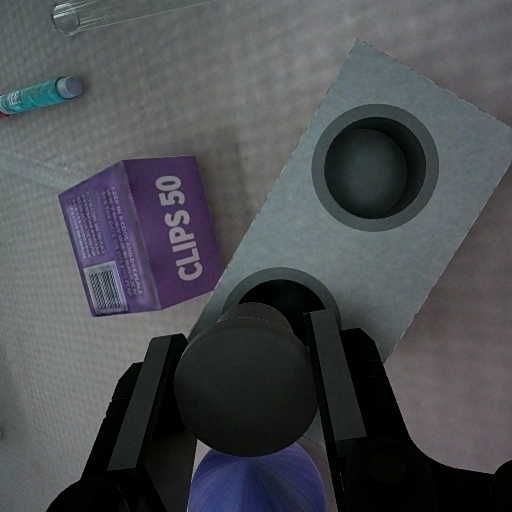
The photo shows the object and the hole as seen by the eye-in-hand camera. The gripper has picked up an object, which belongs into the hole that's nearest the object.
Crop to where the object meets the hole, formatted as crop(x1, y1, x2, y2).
crop(130, 170, 420, 460)
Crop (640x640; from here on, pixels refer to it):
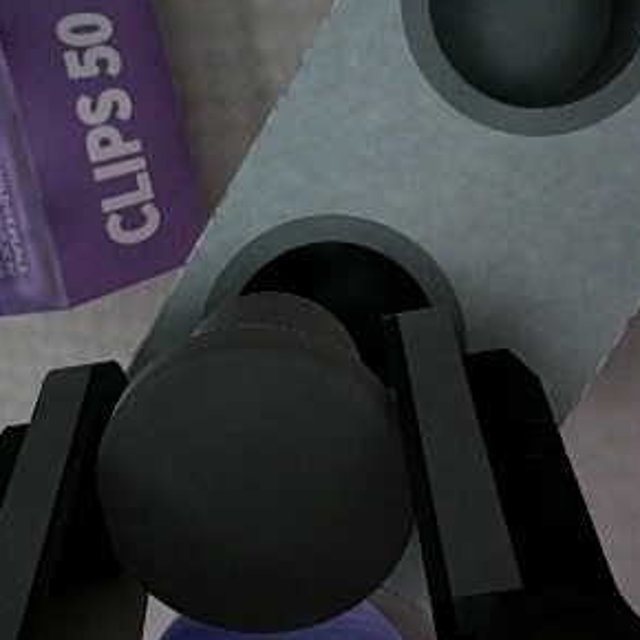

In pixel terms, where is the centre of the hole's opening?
[332, 347]

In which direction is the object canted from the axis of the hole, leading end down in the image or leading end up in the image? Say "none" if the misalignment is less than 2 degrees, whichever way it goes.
up

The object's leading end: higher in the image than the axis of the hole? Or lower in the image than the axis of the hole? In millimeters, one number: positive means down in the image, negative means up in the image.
3

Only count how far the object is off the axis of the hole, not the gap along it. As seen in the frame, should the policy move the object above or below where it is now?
Above

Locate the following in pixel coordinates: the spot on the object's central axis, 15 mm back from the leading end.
[264, 433]

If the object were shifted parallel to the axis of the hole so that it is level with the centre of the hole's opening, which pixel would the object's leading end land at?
[273, 368]

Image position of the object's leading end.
[272, 372]

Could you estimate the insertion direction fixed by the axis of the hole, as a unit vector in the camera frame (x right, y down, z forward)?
[0.04, -0.09, 1.00]

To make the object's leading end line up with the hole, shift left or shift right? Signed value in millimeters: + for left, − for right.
-7

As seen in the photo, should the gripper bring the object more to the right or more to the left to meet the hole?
It should bring it more to the right.

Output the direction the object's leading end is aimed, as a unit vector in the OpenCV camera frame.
[0.06, -0.25, 0.97]
